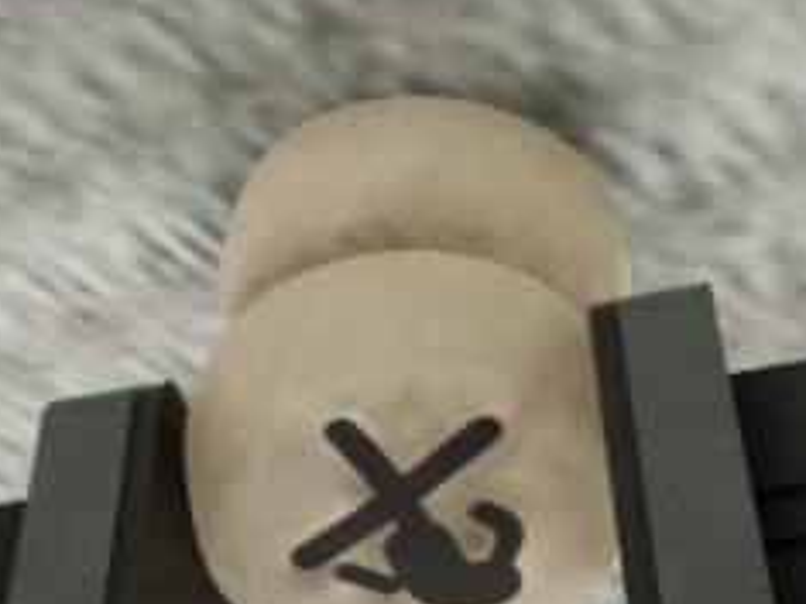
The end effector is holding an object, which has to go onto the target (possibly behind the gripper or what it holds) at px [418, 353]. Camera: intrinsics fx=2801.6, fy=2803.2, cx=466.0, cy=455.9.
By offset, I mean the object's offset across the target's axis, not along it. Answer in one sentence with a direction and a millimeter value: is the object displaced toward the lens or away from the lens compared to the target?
It is displaced 5.8 mm toward the lens.
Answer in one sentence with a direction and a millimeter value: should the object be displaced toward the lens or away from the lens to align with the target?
It should be displaced 5.8 mm away from the lens.
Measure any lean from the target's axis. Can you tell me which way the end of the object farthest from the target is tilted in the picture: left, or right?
Right
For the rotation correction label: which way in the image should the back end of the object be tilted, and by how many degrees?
Left, 6.8°
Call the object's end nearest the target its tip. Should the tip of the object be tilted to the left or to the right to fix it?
The tip should be tilted to the right.
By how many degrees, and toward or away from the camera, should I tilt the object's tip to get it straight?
8.1 degrees, toward the camera.
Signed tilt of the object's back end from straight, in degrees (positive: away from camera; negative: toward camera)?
-8.1°
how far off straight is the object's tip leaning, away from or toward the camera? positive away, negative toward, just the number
+8.1°
